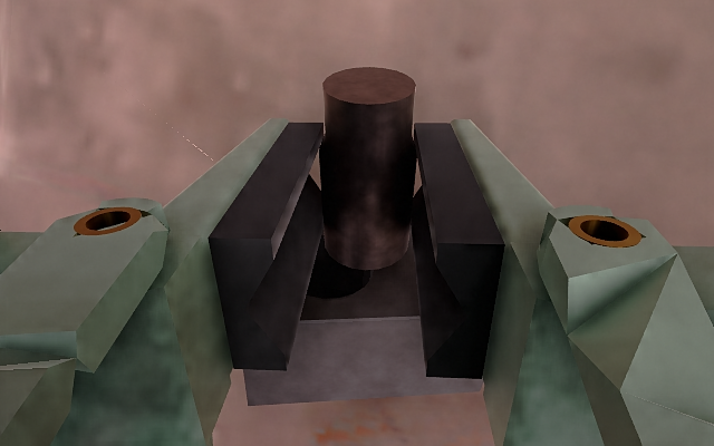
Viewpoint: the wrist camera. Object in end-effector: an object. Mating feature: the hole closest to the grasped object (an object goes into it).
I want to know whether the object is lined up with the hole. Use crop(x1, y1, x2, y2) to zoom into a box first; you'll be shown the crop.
crop(210, 0, 620, 410)
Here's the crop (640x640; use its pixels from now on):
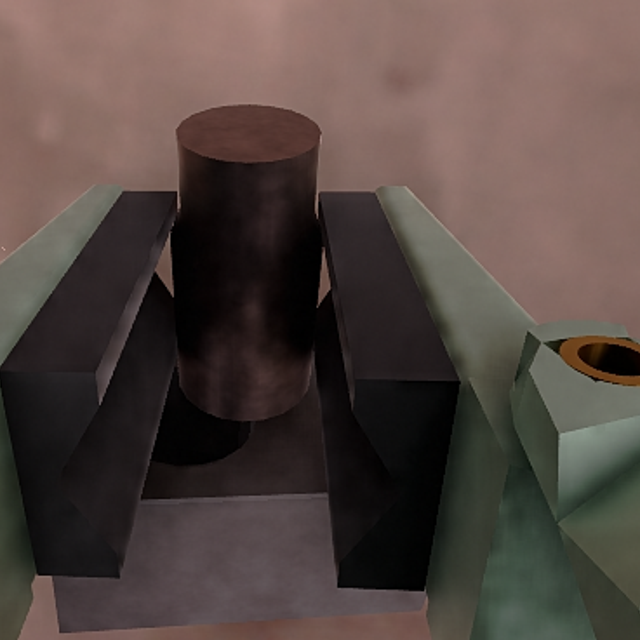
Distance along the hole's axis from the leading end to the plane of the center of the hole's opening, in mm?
9.0 mm
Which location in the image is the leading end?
[244, 374]
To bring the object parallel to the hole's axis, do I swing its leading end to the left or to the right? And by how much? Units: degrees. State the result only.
4° left
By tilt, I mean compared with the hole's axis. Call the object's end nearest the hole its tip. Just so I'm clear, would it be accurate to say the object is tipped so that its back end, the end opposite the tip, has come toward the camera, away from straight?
Yes
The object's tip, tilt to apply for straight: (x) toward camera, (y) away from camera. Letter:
x
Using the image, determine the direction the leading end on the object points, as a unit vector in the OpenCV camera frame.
[0.00, 0.77, 0.64]
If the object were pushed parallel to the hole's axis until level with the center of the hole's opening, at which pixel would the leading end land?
[239, 418]
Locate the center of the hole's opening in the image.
[183, 412]
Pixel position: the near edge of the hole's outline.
[176, 465]
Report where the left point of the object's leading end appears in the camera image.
[178, 372]
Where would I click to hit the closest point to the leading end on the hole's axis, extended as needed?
[185, 367]
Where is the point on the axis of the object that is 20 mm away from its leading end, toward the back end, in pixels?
[246, 262]
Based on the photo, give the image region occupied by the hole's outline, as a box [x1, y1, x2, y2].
[109, 367, 256, 465]
